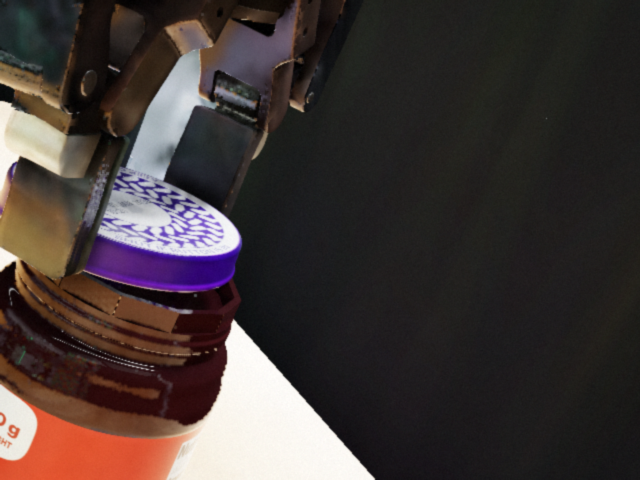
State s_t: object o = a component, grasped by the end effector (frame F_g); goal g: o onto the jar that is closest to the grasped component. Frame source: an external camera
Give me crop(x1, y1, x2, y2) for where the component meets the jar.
crop(0, 20, 350, 370)
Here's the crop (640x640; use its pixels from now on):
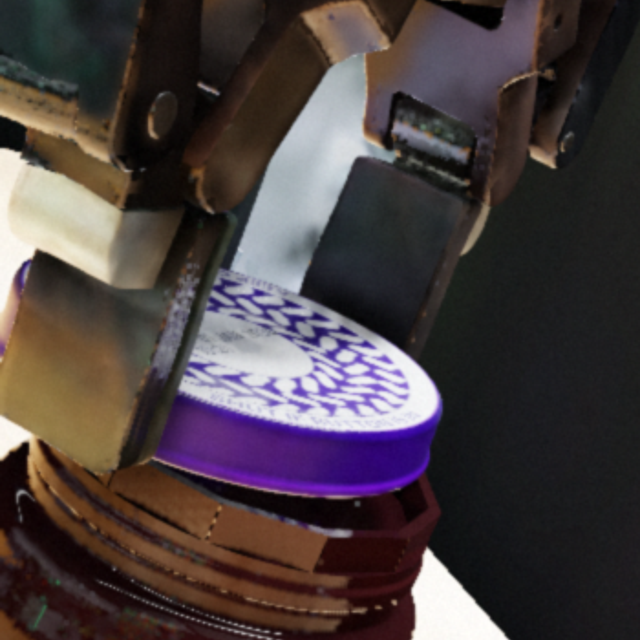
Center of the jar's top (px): [258, 435]
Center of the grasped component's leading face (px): [218, 392]
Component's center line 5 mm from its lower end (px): [228, 361]
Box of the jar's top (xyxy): [66, 343, 440, 538]
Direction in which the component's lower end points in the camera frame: [-0.36, 0.89, 0.27]
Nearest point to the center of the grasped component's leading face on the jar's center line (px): [267, 415]
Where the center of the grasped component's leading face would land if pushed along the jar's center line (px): [209, 412]

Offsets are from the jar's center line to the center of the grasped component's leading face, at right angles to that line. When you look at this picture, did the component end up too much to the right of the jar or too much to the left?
left

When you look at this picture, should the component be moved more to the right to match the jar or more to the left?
right

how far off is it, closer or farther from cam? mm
farther, 1 mm

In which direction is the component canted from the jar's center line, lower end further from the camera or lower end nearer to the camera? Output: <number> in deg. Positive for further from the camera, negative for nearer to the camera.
1

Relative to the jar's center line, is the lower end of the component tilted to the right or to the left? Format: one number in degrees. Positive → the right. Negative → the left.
4
